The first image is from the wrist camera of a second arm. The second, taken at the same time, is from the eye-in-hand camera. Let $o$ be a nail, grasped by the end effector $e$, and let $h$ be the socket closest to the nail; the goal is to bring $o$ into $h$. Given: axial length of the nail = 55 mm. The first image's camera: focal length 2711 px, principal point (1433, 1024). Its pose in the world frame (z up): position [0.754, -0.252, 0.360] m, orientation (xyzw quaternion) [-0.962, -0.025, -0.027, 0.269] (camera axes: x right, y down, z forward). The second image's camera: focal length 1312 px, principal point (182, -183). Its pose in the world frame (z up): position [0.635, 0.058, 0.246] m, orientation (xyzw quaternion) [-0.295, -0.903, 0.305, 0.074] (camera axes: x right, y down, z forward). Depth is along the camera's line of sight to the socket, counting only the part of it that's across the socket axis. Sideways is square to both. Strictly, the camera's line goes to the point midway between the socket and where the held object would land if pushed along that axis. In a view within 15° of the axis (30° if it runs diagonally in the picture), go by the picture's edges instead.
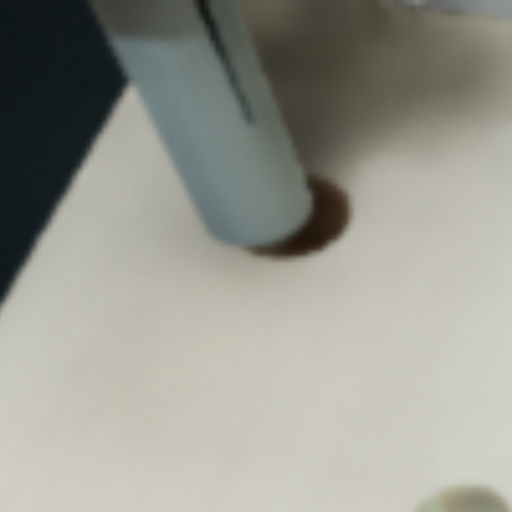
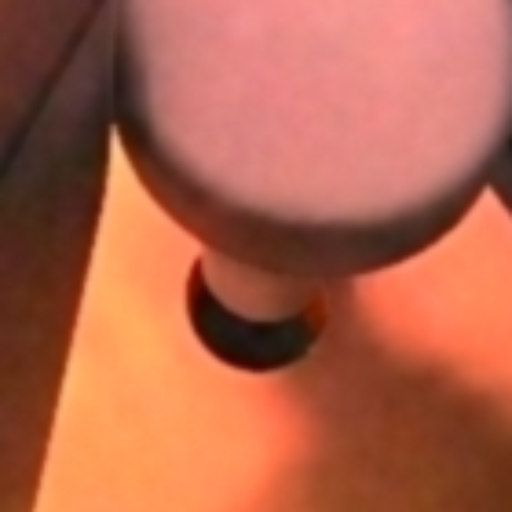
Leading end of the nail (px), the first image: (259, 213)
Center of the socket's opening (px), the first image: (289, 216)
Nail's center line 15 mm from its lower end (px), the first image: (216, 119)
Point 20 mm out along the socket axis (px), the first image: (243, 95)
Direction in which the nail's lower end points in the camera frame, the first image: [0.00, 0.55, 0.83]
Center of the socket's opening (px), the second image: (256, 296)
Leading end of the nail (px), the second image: (263, 258)
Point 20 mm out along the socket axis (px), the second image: (256, 235)
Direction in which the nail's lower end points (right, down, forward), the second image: [-0.03, 0.60, 0.80]
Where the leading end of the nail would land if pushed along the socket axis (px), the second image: (263, 265)
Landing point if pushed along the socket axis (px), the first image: (264, 227)

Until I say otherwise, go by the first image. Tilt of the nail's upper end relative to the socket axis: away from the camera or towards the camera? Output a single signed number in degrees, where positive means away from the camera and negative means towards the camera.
4

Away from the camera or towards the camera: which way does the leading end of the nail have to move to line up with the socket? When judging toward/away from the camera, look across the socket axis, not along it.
Away

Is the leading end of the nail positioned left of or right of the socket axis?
Left

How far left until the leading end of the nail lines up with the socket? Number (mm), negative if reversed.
-3.5

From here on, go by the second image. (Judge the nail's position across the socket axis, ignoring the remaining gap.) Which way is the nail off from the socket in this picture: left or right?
right

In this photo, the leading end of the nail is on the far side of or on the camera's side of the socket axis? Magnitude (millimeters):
3.5 mm to the far side

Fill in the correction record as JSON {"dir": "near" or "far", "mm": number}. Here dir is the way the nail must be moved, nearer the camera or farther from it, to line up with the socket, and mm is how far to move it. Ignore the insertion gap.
{"dir": "near", "mm": 3.5}
